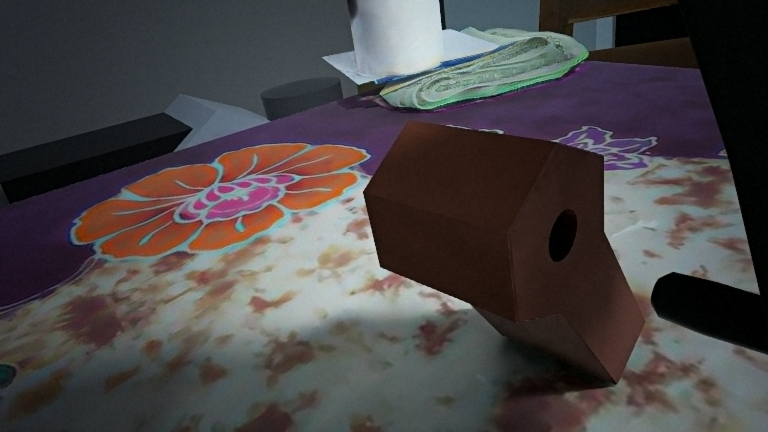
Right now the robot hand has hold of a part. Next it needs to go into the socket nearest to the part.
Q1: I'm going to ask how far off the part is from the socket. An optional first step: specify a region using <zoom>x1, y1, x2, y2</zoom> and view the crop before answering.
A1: <zoom>400, 72, 760, 432</zoom>
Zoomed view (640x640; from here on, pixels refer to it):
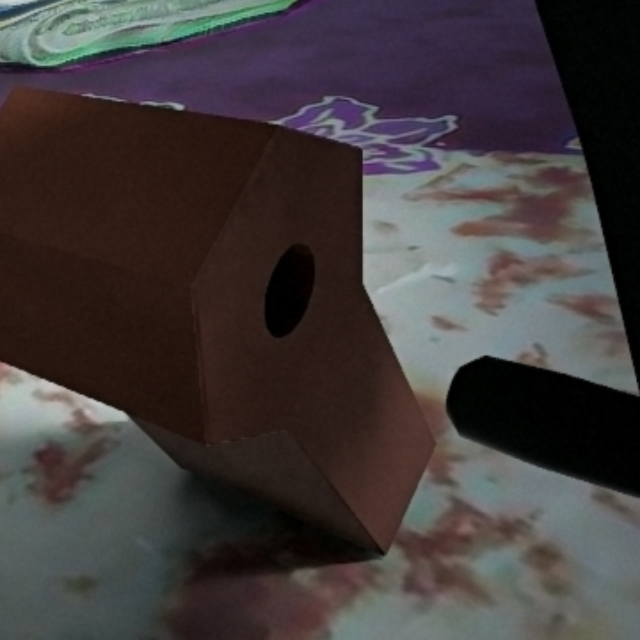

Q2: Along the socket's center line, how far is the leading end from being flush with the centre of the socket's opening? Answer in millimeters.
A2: 25.2 mm

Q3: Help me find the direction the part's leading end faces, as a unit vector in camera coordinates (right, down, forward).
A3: [-0.71, -0.23, 0.66]

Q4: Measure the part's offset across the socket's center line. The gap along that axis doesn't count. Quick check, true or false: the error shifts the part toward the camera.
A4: True

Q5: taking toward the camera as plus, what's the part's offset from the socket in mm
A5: +6.1 mm

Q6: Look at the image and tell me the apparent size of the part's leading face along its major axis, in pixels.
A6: 77 px

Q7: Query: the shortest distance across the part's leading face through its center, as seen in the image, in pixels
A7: 22 px

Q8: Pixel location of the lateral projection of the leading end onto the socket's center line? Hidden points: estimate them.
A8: (488, 343)

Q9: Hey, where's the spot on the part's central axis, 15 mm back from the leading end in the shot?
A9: (607, 437)

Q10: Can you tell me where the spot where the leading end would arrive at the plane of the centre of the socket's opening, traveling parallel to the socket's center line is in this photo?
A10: (256, 329)

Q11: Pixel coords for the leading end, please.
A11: (456, 390)

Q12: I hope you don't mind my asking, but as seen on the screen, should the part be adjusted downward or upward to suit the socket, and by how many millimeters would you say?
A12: Upward, 6.1 mm

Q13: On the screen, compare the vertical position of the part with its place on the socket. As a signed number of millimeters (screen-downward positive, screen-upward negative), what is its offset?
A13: +6.1 mm

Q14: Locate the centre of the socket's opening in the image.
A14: (290, 290)

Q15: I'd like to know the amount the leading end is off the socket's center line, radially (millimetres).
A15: 8.6 mm
